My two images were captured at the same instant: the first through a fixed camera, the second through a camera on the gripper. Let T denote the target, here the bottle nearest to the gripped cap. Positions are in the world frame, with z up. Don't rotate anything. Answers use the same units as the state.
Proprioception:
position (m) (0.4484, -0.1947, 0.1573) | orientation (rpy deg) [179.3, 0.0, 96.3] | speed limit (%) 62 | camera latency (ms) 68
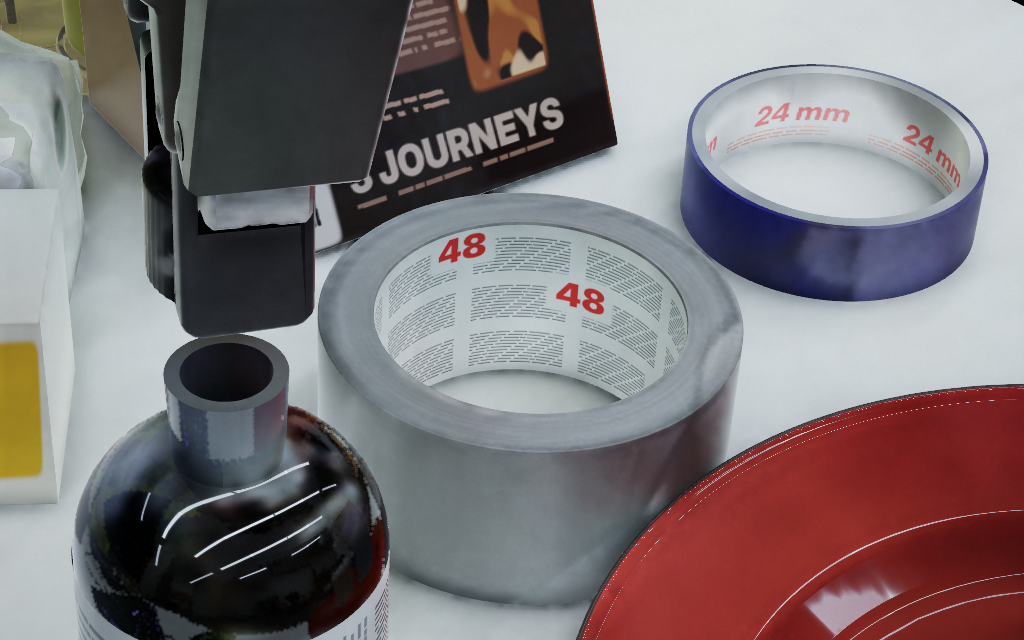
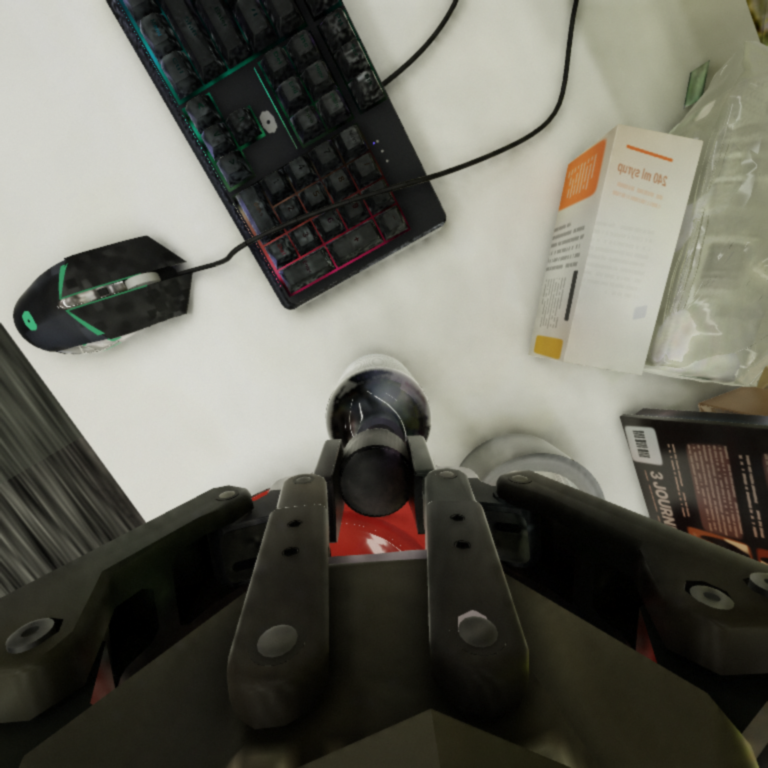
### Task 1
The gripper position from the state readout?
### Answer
(0.4484, -0.1947, 0.1573)
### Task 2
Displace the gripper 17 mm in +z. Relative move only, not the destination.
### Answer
(0.0000, 0.0000, 0.0170)
